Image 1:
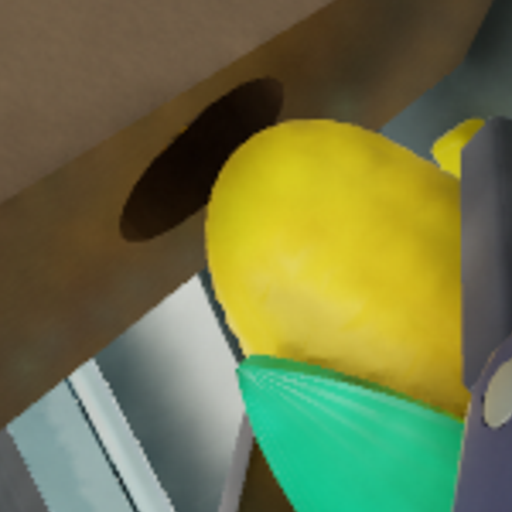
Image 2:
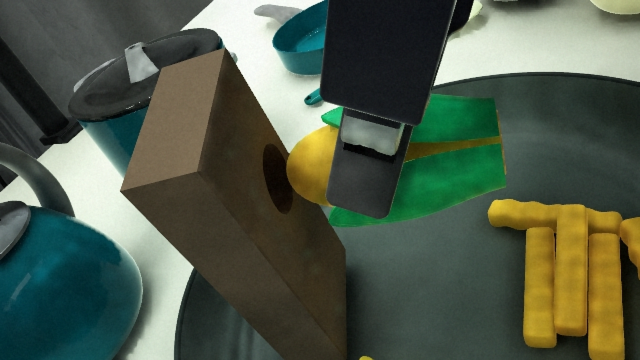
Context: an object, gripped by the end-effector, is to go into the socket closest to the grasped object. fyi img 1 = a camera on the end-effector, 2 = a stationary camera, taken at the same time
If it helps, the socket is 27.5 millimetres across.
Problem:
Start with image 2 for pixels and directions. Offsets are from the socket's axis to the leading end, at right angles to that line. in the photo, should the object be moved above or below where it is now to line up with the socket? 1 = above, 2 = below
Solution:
2

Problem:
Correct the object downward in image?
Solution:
Yes

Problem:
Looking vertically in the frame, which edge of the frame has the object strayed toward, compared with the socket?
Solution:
The top edge

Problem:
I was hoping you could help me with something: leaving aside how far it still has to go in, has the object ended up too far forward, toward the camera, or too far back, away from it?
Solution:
back

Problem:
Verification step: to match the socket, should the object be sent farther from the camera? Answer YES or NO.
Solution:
NO

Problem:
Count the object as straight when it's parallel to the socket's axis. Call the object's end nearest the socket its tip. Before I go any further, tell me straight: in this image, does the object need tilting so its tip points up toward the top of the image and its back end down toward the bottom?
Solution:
No
